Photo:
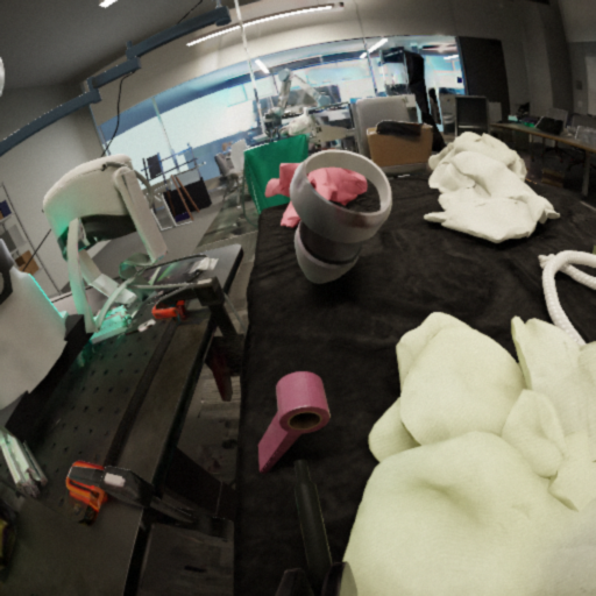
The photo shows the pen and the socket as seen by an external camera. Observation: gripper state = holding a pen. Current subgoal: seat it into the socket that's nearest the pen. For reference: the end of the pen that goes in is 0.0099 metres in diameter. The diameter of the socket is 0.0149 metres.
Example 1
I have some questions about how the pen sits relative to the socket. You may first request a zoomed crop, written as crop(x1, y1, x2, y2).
crop(230, 380, 390, 540)
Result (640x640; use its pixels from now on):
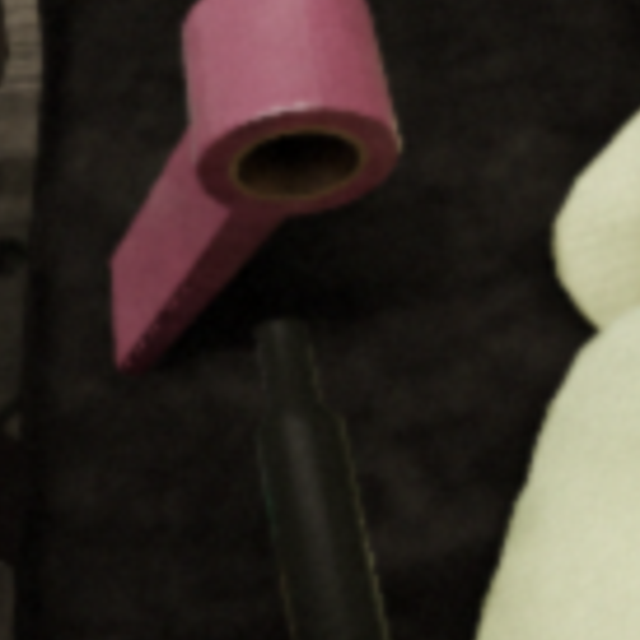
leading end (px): (280, 324)
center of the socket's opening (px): (298, 165)
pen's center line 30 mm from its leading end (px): (325, 567)
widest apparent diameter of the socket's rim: 125 px
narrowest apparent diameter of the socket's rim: 63 px
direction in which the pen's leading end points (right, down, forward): [-0.16, -0.71, 0.69]
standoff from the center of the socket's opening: 17.8 mm
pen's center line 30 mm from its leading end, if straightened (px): (315, 563)
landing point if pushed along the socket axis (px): (262, 200)
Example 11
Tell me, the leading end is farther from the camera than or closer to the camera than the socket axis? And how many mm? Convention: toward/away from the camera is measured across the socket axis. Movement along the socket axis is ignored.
farther, 7.3 mm
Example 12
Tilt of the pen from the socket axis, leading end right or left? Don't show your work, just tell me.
left
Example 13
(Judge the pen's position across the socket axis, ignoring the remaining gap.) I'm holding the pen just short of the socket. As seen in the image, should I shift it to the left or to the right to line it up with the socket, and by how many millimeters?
To the right, 5.0 mm
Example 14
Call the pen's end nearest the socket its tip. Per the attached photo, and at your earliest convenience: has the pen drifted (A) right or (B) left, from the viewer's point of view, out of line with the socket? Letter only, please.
B
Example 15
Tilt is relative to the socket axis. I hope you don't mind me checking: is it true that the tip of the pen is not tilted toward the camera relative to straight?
No
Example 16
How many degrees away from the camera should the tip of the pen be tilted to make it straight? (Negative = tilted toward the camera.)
12°
